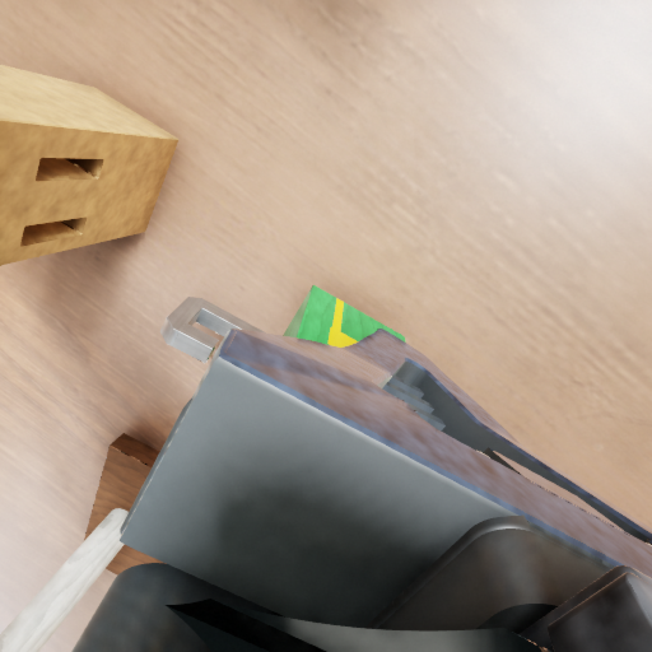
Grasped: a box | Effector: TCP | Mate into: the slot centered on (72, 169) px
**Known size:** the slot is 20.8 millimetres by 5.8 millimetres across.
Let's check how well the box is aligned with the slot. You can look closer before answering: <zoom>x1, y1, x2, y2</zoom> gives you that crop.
<zoom>0, 0, 380, 380</zoom>
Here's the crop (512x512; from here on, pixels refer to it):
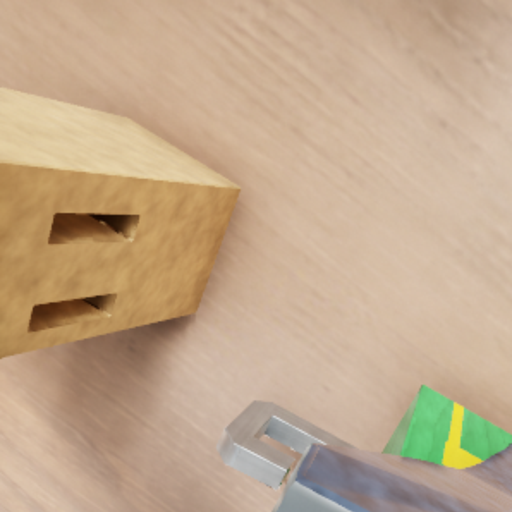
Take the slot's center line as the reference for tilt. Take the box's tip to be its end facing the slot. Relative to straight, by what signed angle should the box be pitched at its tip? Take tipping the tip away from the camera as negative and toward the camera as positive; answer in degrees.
-8.1°
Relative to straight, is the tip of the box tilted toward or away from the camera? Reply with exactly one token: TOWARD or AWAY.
TOWARD
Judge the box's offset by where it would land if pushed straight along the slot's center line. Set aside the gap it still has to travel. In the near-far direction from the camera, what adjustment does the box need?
Move it nearer the camera.
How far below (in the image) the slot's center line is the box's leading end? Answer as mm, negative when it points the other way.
17
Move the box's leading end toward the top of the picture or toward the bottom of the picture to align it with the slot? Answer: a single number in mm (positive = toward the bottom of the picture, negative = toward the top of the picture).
-17
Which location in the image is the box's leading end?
x=235, y=422
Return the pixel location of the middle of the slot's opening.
x=97, y=228
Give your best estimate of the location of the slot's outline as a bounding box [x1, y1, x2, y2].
[47, 212, 140, 244]
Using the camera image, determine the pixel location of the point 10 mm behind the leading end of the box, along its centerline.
x=282, y=447
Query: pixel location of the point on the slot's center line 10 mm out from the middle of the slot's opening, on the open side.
x=144, y=257
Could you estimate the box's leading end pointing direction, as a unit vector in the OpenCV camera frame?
[-0.86, -0.48, -0.15]
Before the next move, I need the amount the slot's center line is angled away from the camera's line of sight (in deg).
55.3°
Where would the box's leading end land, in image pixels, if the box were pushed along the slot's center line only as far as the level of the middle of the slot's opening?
x=63, y=317
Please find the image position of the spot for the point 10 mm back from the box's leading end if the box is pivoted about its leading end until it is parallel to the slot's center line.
x=280, y=450
